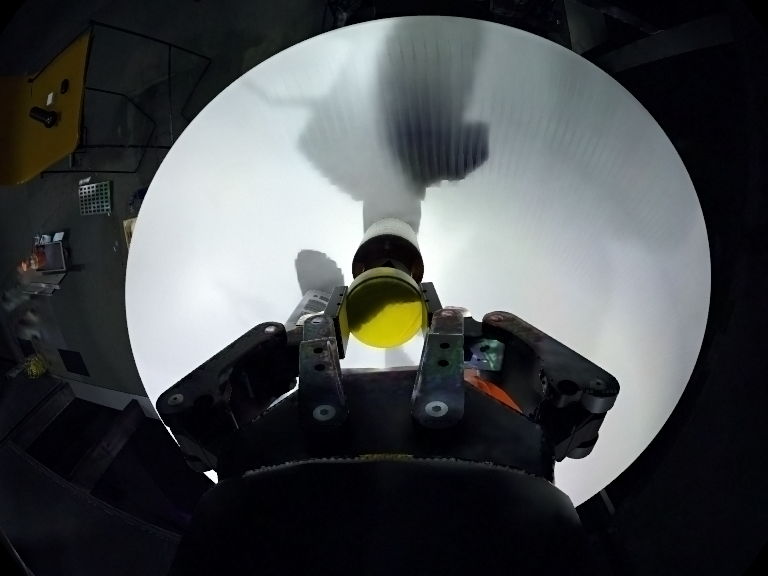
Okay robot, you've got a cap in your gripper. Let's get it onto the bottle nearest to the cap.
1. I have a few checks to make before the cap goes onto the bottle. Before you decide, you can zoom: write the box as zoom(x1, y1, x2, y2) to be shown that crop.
zoom(320, 240, 440, 360)
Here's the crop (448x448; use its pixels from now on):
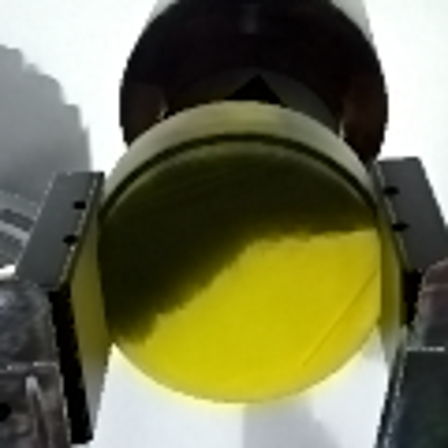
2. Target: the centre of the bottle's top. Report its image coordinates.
(248, 160)
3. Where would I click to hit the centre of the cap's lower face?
(238, 231)
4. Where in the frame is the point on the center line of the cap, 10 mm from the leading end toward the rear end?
(239, 269)
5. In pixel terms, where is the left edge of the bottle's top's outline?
(151, 151)
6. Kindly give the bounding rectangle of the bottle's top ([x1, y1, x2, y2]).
[152, 67, 344, 248]
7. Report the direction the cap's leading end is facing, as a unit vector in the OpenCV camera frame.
[-0.02, -0.46, 0.89]
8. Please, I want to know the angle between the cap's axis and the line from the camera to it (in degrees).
30
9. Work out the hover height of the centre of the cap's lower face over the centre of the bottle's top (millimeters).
28.6
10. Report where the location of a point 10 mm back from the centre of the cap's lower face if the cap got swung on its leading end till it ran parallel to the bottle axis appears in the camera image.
(235, 262)
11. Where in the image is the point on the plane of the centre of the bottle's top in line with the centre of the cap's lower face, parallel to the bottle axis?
(245, 160)
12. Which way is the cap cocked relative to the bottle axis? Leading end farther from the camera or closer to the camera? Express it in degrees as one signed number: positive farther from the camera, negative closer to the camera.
-6
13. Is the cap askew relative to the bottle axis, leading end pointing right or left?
left
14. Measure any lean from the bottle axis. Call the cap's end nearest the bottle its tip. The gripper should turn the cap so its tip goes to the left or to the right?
So the tip goes to the right.
